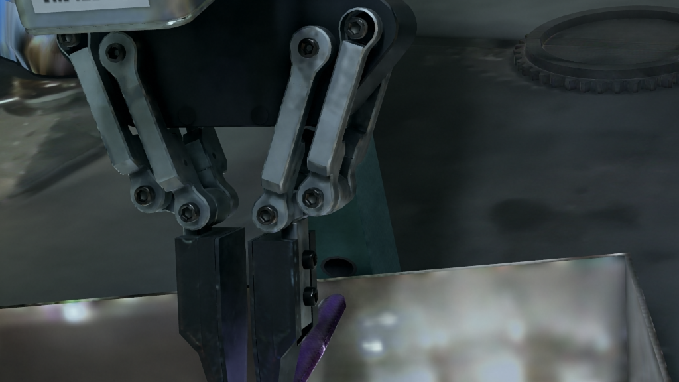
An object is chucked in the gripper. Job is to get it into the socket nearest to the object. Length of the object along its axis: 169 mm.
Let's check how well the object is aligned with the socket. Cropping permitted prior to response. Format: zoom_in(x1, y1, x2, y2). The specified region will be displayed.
zoom_in(280, 220, 440, 380)
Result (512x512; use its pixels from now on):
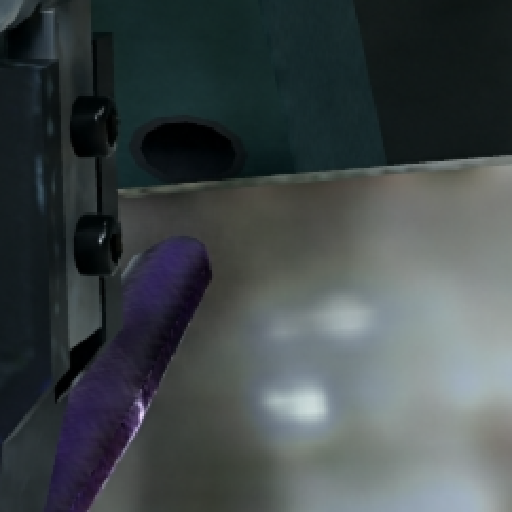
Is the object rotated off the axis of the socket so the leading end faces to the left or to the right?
right
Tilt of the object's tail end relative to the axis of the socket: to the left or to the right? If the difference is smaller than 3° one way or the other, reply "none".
left
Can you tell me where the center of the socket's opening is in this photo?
(188, 151)
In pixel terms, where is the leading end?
(187, 244)
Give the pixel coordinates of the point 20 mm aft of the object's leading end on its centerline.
(131, 340)
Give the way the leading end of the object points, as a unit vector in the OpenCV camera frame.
[0.27, -0.40, 0.87]
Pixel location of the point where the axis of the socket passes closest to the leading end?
(154, 239)
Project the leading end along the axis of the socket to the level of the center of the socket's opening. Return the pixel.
(220, 156)
